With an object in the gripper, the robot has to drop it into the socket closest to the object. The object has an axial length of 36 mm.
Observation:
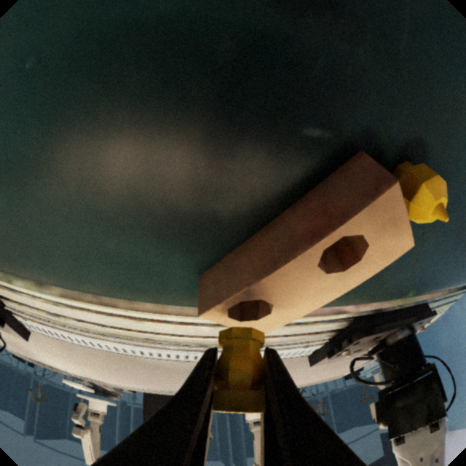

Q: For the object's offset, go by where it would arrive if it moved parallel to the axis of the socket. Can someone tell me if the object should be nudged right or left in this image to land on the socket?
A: It should be nudged right.
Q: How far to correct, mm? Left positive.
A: -5 mm
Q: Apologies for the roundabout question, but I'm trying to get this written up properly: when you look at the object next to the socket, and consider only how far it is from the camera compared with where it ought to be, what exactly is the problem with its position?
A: It's too close to the camera
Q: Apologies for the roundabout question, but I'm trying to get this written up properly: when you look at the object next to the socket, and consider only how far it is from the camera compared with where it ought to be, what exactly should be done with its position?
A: Move it farther from the camera
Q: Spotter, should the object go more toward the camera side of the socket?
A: No
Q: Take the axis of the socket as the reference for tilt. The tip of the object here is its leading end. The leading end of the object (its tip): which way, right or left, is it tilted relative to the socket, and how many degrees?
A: Right, 7.3°
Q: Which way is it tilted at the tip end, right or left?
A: right
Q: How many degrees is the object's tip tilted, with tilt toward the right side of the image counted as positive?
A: 7.3°
